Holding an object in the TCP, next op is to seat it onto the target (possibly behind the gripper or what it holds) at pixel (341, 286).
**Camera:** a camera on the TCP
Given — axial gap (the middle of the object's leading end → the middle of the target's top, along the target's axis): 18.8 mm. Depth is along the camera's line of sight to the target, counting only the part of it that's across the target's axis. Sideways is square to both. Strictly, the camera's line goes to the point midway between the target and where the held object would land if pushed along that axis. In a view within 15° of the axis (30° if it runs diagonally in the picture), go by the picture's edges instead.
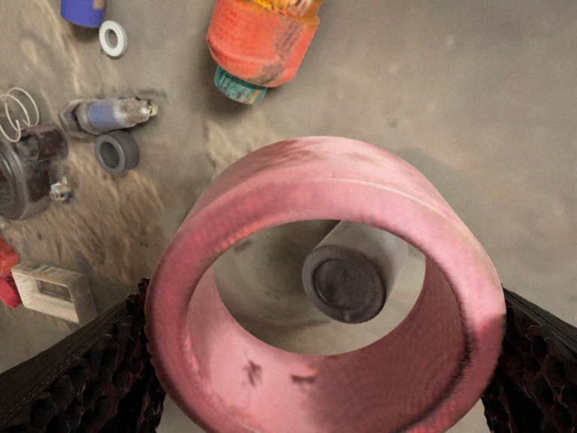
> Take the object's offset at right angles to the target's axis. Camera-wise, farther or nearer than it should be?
Nearer
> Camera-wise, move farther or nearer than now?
Farther
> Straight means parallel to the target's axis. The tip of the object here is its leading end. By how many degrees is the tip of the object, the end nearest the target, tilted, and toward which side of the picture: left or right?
21° to the left
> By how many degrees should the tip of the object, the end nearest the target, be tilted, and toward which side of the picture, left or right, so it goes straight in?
21° to the right
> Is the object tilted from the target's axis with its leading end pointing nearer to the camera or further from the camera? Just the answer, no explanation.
further
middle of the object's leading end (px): [318, 270]
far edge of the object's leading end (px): [259, 364]
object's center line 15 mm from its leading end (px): [319, 305]
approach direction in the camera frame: [0.46, -0.36, 0.81]
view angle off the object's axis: 31 degrees
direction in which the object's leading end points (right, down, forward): [0.04, -0.40, 0.92]
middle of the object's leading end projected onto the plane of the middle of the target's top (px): [343, 240]
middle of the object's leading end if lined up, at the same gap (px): [316, 320]
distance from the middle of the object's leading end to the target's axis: 15.5 mm
